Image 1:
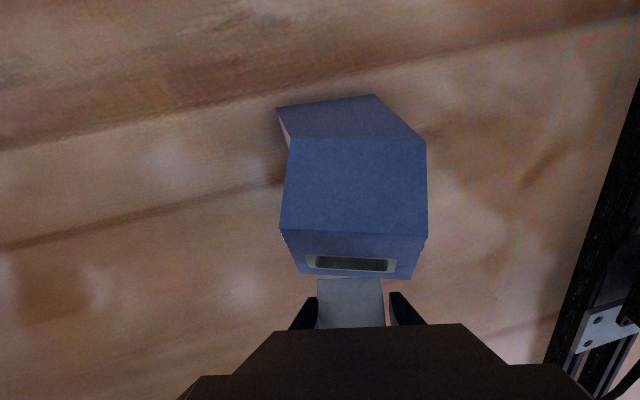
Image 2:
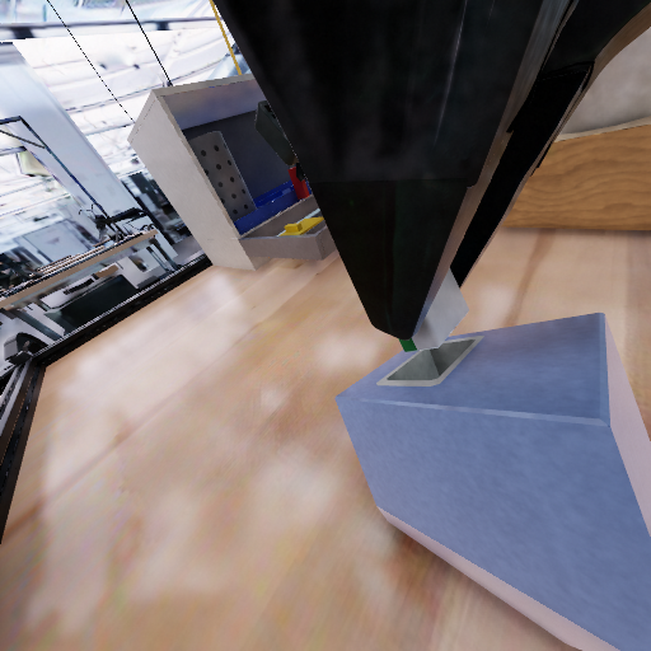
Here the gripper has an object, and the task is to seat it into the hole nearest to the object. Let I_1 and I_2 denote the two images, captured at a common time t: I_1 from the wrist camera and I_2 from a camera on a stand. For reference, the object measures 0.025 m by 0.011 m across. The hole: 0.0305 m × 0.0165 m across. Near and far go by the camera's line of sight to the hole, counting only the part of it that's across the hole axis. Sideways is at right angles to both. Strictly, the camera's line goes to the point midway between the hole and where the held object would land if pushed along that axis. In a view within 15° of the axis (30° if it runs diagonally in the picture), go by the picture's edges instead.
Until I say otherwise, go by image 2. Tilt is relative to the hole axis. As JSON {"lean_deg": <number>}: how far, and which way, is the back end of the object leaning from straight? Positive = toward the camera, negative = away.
{"lean_deg": 5}
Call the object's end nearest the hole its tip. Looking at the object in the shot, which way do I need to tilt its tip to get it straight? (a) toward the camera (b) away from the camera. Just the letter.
a
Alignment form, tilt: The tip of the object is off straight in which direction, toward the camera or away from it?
The tip is off straight by 5° away from the camera.
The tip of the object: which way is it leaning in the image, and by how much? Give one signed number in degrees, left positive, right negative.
-5°
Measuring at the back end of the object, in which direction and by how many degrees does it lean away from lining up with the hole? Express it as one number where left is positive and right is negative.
+5°
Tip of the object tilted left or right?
Right
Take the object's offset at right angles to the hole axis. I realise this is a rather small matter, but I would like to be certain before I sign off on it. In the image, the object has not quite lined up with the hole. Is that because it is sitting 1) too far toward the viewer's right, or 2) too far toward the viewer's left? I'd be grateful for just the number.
1
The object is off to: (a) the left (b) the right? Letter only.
b
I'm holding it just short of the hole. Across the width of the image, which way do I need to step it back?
To the left.
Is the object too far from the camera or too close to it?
Too close to the camera, by 2 mm.
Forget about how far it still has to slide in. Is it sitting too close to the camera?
Yes
